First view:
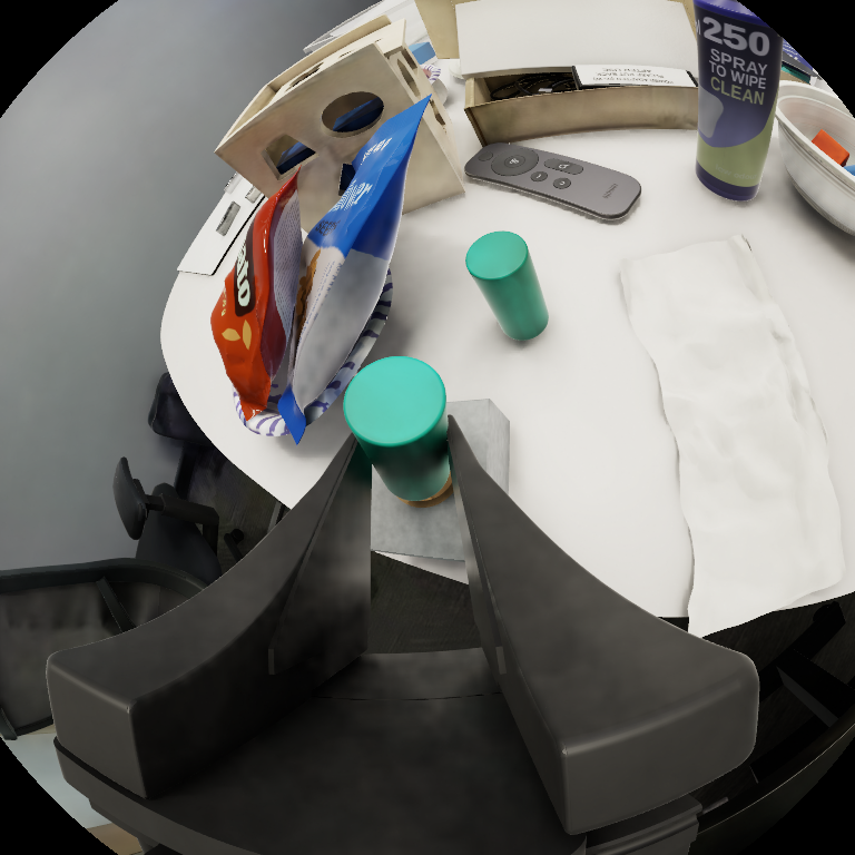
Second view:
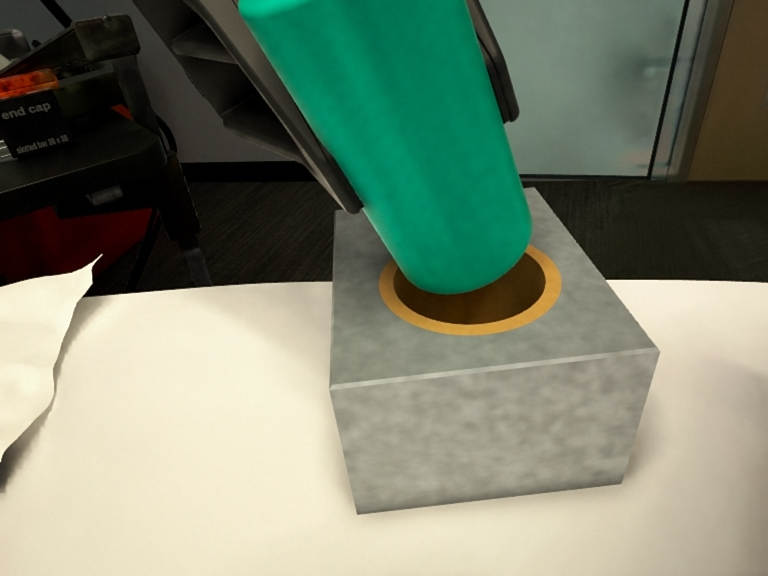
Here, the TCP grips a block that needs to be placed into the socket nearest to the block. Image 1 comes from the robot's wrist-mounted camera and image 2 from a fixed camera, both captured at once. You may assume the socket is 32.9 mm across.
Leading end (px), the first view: (415, 468)
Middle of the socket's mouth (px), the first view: (423, 464)
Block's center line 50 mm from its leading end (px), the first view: (397, 413)
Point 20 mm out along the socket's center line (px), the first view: (401, 456)
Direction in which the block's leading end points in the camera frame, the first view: [0.08, 0.43, 0.90]
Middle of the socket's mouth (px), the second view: (467, 276)
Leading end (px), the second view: (463, 240)
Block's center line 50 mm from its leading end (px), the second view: (361, 16)
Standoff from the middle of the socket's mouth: 7.7 mm
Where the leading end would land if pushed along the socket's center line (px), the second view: (463, 270)
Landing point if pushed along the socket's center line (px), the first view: (423, 470)
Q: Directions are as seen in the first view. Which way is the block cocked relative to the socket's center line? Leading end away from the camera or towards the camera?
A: Away
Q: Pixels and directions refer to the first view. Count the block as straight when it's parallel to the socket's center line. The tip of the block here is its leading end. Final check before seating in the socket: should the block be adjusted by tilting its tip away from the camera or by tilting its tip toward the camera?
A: It should be adjusted by tilting its tip 16° toward the camera.
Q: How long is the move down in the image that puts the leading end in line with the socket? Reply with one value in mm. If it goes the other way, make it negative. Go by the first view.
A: -2.6
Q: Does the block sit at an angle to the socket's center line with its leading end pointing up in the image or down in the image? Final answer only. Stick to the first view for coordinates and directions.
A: Down
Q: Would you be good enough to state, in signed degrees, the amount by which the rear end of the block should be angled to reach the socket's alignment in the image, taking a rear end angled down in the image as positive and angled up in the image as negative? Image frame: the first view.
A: +17°
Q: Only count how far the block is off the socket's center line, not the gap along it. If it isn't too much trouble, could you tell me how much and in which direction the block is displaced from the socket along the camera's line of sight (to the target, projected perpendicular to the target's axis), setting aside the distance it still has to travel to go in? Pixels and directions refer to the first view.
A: 1.0 mm toward the camera
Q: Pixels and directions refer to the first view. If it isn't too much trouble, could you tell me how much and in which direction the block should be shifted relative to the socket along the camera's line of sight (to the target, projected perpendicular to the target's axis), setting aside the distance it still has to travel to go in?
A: 1.0 mm away from the camera
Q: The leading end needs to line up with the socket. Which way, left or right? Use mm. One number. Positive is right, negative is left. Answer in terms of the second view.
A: 0.8
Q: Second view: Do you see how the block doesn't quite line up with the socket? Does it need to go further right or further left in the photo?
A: It needs to go further right.
